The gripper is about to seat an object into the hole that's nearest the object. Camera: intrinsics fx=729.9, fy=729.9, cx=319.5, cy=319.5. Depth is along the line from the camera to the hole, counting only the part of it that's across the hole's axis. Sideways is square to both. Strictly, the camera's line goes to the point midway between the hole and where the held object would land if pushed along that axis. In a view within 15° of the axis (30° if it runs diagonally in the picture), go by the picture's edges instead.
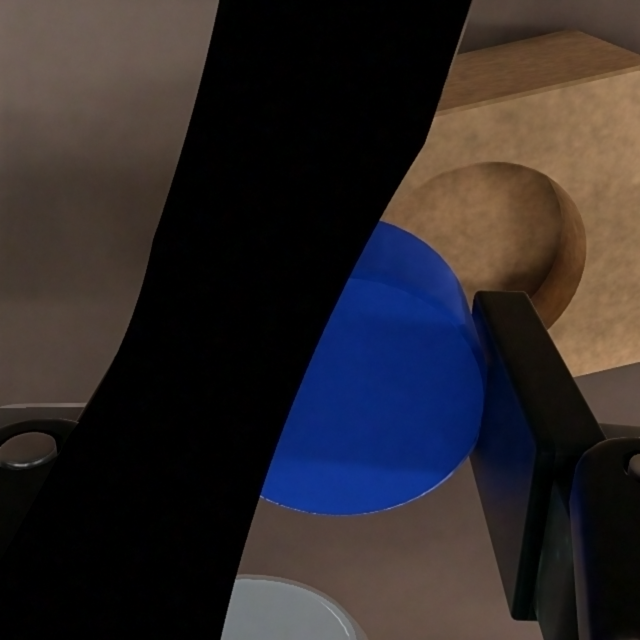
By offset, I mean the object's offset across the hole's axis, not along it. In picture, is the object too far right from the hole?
No

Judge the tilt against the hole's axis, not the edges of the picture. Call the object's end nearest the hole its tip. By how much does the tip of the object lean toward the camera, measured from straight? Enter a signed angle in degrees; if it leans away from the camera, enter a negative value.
-5.3°

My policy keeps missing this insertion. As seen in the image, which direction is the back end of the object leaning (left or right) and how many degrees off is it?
Left, 7.5 degrees

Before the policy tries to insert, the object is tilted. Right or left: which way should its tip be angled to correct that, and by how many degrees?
Left, 7.5 degrees
